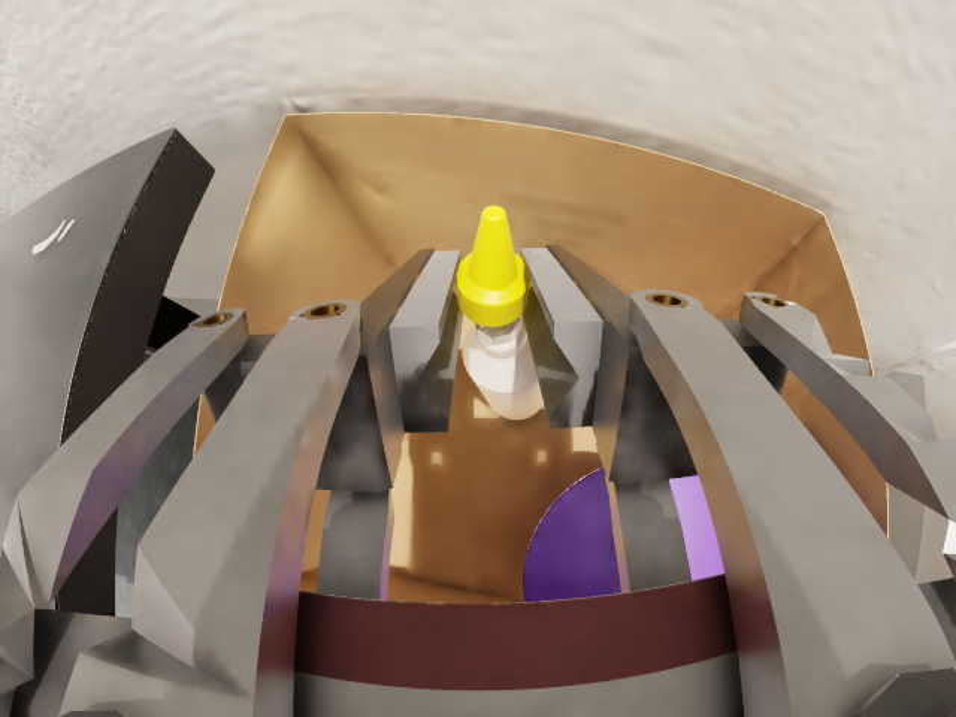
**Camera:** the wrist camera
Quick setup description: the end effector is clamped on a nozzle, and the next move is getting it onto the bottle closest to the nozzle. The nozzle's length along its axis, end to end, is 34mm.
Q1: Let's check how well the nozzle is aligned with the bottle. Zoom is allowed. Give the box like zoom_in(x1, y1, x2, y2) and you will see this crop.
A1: zoom_in(400, 170, 630, 400)
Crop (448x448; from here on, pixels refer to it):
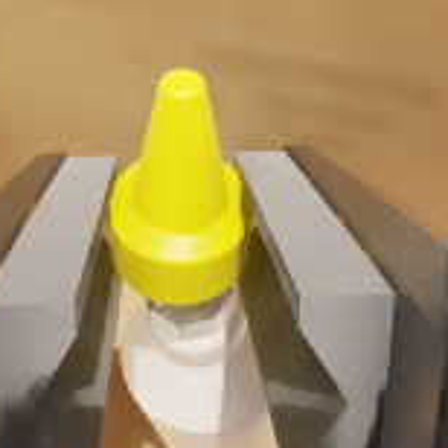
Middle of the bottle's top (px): (187, 282)
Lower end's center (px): (179, 250)
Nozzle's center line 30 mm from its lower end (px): (182, 105)
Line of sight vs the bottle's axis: 23°
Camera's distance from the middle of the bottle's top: 13.2 cm
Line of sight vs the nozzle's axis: 35°
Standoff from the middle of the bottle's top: 13.9 mm
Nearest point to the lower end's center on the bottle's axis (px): (177, 247)
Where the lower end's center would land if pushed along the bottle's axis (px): (189, 284)
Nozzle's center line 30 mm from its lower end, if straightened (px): (148, 144)

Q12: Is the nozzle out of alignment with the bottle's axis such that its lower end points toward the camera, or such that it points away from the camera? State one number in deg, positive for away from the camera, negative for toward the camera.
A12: -9

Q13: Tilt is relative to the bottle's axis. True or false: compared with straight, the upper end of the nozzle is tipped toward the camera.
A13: False

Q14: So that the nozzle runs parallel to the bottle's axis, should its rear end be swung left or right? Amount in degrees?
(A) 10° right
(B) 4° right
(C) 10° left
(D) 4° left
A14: C
